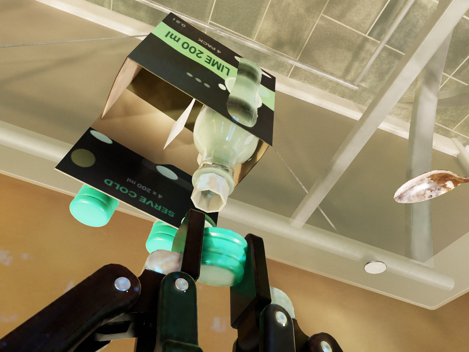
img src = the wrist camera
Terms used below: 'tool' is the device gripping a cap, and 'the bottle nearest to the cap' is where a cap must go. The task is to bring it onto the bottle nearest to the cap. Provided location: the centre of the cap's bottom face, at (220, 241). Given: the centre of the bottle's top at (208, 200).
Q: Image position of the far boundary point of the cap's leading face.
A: (216, 253)
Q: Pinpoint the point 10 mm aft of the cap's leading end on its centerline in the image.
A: (216, 261)
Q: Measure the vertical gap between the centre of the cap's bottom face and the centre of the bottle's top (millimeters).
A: 36.2
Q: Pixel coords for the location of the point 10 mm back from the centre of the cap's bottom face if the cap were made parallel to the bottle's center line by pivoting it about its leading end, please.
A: (216, 259)
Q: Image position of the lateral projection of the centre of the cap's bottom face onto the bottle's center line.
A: (194, 253)
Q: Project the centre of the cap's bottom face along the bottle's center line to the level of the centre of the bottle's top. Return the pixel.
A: (231, 187)
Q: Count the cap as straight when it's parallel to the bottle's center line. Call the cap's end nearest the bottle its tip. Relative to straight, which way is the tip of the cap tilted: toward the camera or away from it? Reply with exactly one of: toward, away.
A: toward
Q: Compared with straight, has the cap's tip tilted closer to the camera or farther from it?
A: Closer to the camera.
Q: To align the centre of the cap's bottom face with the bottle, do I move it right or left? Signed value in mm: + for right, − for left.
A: -10.7
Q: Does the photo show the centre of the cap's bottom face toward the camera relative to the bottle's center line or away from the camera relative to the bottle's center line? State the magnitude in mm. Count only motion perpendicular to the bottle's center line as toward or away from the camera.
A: 14.3 mm toward
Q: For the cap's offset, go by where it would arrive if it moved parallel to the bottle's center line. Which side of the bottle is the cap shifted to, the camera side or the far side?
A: The camera side, 14.3 mm.
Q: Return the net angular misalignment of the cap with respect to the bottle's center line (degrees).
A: 9
